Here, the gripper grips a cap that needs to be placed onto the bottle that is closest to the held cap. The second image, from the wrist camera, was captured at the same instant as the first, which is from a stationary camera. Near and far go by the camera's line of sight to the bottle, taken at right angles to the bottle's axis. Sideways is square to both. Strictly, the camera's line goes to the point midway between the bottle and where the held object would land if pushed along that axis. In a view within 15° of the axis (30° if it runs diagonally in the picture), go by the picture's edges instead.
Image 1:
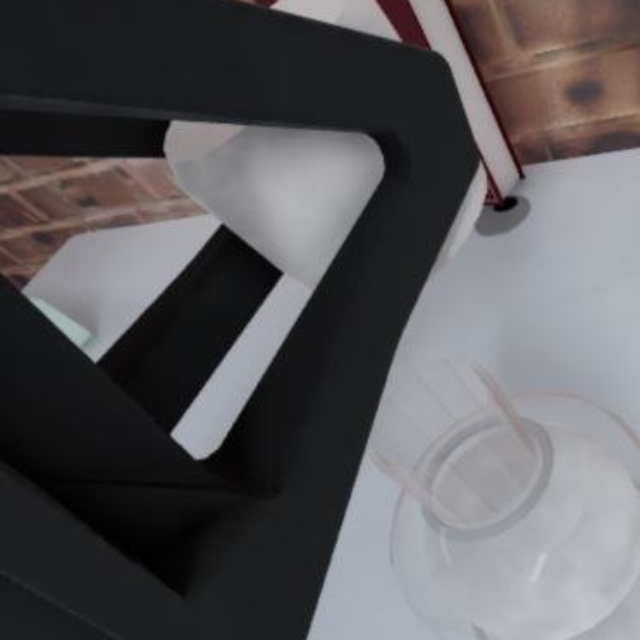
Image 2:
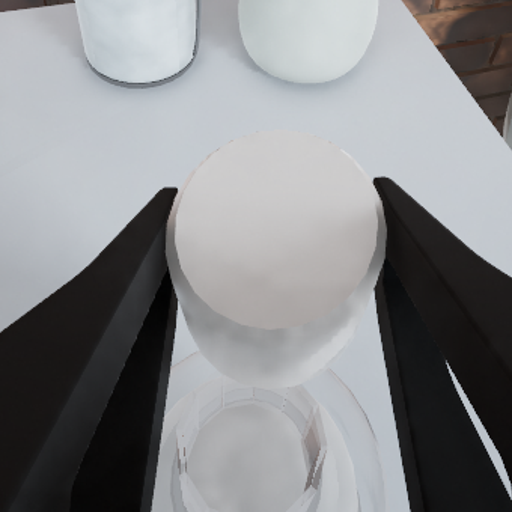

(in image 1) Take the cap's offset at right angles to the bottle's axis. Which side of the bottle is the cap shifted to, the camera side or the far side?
The far side, 5.1 mm.
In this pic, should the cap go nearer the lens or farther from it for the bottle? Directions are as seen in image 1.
Nearer
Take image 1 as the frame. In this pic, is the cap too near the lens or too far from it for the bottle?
Too far
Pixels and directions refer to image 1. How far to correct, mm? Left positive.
17.9 mm
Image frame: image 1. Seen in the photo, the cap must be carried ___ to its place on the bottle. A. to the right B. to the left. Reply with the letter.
B
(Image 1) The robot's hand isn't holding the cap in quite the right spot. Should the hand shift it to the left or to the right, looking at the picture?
It should shift it to the left.
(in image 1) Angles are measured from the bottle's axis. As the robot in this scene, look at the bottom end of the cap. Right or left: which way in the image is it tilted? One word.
right
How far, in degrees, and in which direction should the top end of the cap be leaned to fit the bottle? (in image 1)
9° to the right
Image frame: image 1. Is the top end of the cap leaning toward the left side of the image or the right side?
Left side
